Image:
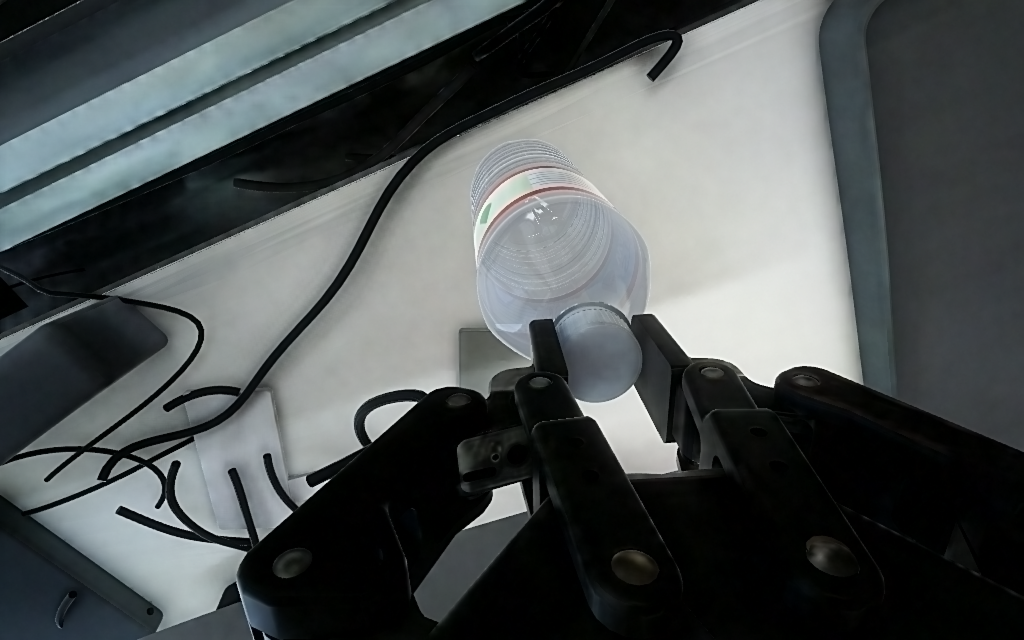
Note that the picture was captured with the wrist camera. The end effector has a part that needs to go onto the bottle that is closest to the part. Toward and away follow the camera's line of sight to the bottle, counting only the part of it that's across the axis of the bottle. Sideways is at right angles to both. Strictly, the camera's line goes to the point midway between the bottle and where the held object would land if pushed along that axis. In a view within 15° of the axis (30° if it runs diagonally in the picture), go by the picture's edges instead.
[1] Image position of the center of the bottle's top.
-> (582, 325)
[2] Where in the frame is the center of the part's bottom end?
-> (589, 342)
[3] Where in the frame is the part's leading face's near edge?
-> (572, 304)
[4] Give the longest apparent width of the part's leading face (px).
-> 89
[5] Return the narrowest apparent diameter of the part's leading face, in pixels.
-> 80
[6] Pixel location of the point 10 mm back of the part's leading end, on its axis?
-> (594, 355)
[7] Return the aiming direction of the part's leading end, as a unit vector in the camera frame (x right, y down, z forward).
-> [-0.04, -0.36, 0.93]
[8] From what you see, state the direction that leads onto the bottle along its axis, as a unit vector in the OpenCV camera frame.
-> [-0.09, -0.44, 0.89]
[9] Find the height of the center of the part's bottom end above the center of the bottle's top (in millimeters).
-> 8.5
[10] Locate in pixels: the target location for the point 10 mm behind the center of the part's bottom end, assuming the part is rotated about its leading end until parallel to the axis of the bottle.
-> (596, 358)
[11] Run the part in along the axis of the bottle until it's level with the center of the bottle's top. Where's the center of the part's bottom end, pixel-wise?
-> (583, 329)
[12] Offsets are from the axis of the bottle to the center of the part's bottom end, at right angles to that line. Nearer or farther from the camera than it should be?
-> farther
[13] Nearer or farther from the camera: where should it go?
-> nearer
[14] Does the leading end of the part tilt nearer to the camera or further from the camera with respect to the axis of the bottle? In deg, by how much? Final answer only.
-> 5.8 degrees further
